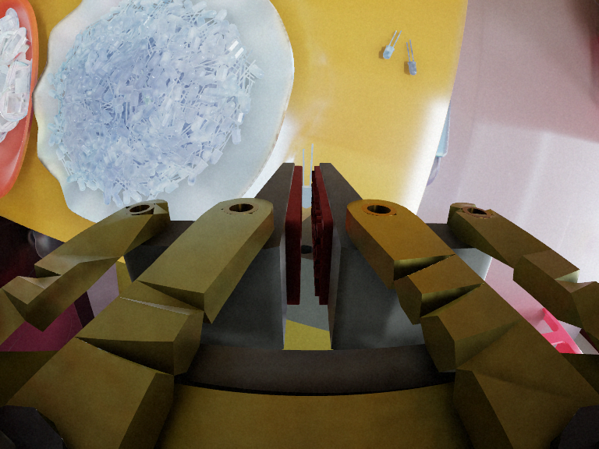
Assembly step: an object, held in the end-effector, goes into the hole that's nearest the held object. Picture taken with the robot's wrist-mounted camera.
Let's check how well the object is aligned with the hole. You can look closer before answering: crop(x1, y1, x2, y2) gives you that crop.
crop(220, 100, 440, 320)
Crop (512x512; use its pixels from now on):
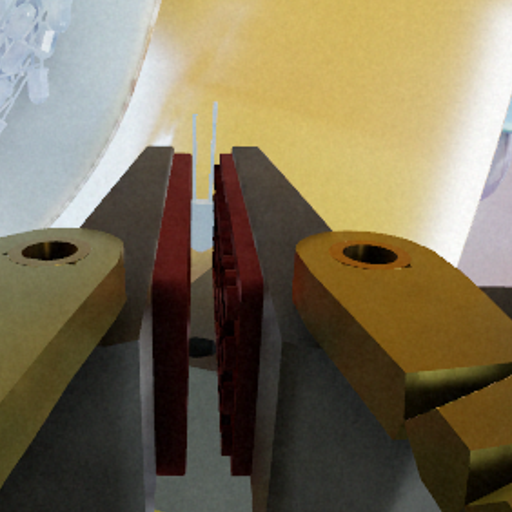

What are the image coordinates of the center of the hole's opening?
(195, 347)

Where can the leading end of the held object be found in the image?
(200, 251)

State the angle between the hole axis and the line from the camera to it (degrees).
64°

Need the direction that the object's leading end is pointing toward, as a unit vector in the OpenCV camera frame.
[-0.04, 0.96, 0.28]

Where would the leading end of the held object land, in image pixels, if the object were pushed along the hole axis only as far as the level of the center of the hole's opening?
(197, 362)

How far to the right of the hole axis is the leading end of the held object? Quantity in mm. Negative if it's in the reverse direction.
0.4

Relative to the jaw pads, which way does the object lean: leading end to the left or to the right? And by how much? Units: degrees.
left, 2°

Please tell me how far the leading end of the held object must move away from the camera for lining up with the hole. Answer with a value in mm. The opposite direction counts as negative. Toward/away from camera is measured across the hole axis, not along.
6.4

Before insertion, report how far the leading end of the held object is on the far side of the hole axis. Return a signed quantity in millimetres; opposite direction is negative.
-6.4
